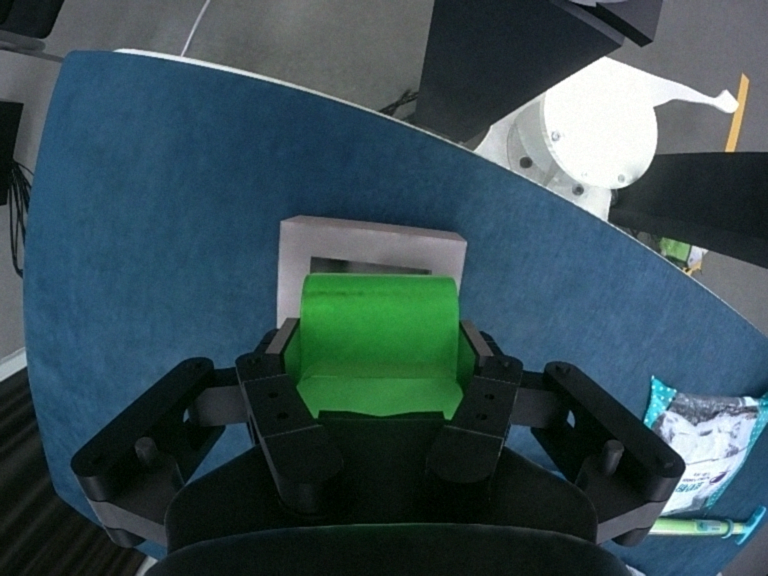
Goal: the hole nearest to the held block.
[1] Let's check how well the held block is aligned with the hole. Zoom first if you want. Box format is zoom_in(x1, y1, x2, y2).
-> zoom_in(230, 140, 550, 460)
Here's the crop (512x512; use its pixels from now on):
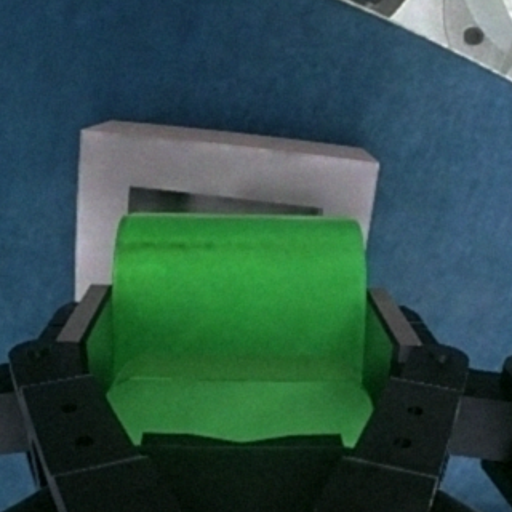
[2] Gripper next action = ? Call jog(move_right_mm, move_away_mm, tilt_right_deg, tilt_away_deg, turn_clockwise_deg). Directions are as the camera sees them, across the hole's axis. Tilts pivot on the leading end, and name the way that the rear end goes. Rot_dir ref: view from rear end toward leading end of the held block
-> jog(-8.6, 2.6, -2, 11, 5)
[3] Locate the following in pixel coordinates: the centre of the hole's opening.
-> (216, 288)
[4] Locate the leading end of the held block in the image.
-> (237, 317)
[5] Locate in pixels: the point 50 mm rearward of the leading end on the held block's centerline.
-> (239, 366)
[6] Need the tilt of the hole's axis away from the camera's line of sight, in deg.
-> 21.3 degrees
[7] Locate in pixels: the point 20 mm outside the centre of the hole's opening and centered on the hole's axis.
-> (210, 311)
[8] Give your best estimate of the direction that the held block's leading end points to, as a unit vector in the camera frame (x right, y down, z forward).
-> [-0.02, -0.08, 1.00]
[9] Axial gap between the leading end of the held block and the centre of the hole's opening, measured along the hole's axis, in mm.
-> 26.4 mm
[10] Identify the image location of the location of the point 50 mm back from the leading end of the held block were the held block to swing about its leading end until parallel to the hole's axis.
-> (223, 404)
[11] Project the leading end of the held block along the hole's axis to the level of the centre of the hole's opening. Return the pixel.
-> (242, 287)
